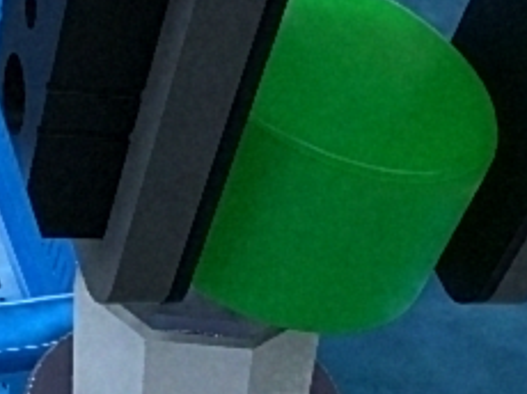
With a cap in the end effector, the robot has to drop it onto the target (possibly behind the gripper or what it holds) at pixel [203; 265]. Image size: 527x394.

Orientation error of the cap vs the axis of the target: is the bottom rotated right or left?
left
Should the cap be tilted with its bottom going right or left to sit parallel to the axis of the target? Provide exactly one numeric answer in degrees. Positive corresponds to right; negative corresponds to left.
12
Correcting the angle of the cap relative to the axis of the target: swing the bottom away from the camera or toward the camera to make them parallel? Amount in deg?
toward, 3 deg
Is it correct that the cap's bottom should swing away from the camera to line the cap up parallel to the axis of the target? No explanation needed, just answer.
no
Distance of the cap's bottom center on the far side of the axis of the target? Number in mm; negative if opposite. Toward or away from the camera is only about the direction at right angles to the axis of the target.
2.3
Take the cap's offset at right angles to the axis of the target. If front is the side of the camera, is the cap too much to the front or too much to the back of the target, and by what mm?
Too much to the back, 2.3 mm.
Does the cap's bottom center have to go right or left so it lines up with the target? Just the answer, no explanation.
left
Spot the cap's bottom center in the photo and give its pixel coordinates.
(282, 217)
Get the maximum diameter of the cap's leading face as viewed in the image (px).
320 px
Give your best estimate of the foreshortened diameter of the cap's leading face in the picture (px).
193 px
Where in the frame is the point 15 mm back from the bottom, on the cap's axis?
(334, 98)
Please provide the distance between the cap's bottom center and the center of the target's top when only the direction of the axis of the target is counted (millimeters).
5.6 mm
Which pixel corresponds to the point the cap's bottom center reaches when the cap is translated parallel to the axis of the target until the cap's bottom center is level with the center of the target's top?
(276, 261)
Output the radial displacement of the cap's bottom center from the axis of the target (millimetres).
7.4 mm
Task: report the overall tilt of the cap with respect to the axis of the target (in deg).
12 deg
